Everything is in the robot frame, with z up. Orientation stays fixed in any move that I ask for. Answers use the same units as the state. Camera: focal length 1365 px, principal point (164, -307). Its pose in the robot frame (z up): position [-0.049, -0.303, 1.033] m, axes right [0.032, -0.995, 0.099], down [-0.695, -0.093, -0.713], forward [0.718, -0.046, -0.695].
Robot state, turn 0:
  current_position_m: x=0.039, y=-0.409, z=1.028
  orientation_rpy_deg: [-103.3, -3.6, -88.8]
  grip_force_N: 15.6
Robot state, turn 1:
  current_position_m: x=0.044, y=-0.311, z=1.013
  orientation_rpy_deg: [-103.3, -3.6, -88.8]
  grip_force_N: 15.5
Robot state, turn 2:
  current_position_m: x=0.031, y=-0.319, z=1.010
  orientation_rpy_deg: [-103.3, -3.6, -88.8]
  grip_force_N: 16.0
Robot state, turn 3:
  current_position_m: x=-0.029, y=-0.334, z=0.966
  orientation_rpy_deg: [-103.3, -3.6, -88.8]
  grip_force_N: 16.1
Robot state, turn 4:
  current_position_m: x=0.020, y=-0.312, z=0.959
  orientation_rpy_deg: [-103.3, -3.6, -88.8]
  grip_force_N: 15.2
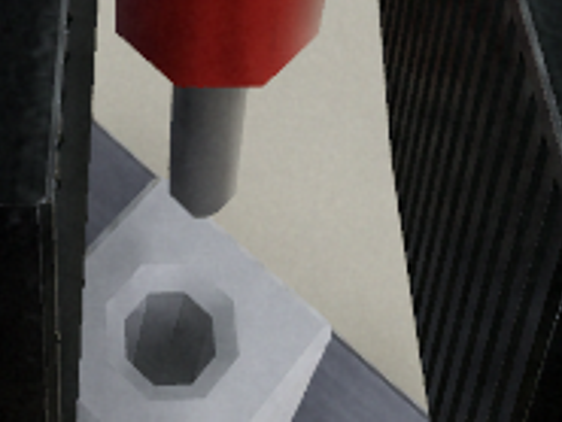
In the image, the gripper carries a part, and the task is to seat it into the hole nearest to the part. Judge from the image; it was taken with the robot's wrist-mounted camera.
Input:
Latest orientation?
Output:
[-103.3, -3.6, -88.8]
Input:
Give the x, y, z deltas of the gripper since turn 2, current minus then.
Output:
x=-0.011, y=0.007, z=-0.051
